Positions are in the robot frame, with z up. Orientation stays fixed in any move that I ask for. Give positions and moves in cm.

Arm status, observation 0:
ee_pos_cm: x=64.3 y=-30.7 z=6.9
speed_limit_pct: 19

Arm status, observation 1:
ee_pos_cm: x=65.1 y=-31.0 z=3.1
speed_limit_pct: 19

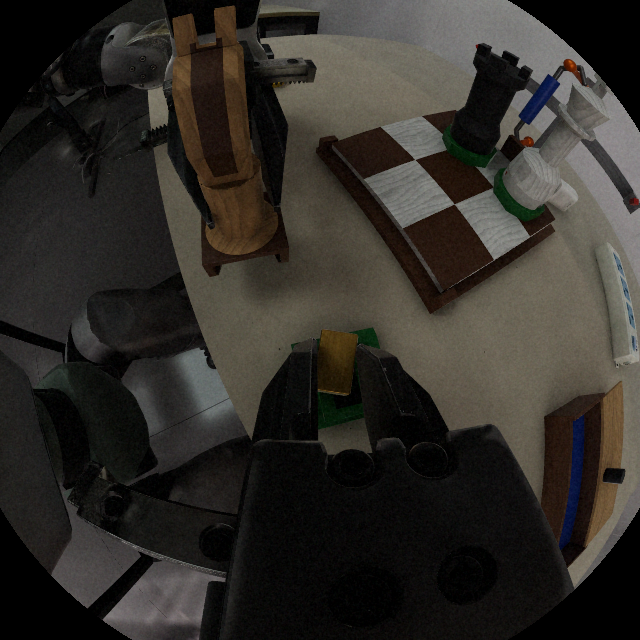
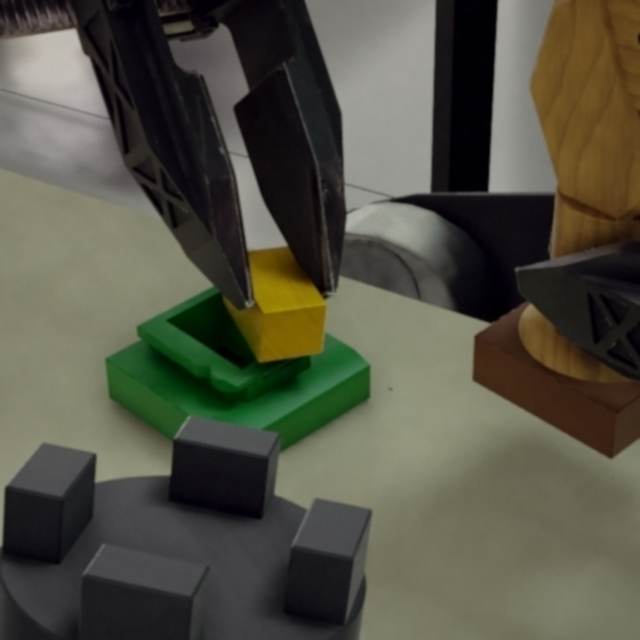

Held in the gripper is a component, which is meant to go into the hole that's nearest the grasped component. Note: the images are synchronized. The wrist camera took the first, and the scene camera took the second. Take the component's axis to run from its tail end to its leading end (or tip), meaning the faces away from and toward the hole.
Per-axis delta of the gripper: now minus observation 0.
x=0.8 y=-0.3 z=-3.8
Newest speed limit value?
19%
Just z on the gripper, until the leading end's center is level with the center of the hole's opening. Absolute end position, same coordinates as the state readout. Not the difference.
x=65.1 y=-31.0 z=2.9
